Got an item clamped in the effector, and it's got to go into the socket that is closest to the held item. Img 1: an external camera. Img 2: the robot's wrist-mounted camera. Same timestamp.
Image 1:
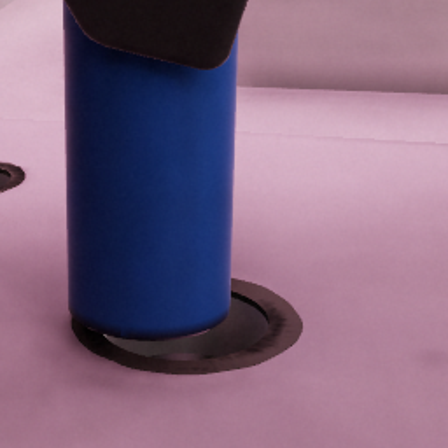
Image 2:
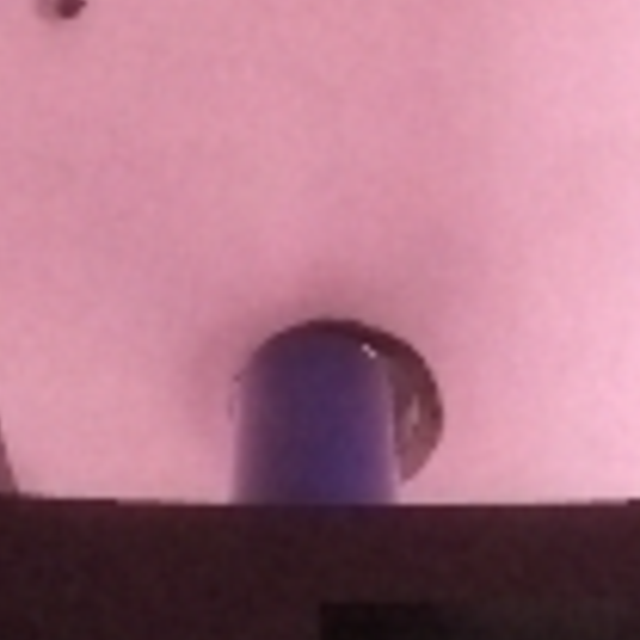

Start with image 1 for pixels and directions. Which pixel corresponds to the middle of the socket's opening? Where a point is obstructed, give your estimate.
(181,320)
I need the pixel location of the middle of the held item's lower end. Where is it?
(147,310)
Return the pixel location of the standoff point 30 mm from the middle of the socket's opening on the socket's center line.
(176,46)
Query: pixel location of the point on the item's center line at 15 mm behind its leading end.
(148,173)
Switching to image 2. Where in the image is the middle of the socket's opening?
(337,412)
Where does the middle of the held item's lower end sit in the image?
(312,395)
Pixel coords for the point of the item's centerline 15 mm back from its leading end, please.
(313,468)
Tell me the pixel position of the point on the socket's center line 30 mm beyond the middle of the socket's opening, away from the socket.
(319,562)
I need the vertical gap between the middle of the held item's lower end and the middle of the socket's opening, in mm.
2.3
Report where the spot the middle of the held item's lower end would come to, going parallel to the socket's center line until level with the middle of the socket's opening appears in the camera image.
(314,385)
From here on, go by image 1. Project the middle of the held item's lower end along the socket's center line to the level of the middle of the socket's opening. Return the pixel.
(148,329)
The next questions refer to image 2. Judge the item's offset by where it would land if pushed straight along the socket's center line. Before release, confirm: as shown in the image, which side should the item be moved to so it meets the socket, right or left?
Right
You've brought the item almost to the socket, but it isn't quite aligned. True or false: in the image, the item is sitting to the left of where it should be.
True
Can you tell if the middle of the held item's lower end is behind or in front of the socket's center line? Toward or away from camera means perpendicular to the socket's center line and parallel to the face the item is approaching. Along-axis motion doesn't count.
in front
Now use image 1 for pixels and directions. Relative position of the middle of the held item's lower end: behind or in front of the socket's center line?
in front
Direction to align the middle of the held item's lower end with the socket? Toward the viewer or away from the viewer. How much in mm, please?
2.1 mm away
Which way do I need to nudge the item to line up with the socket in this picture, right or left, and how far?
Right, 3.4 mm
